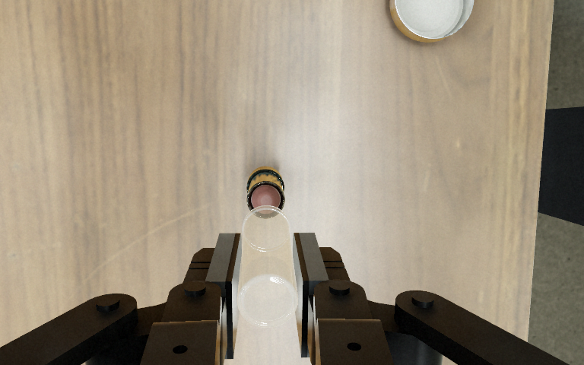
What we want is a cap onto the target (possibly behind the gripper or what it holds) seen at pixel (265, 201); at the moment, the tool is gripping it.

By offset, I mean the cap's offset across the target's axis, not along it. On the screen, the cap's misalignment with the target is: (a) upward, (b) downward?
(b) downward
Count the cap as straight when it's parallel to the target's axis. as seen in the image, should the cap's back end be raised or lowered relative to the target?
it should be raised.
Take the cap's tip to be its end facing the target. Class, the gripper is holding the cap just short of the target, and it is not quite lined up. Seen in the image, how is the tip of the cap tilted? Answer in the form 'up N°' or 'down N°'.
up 12.1°
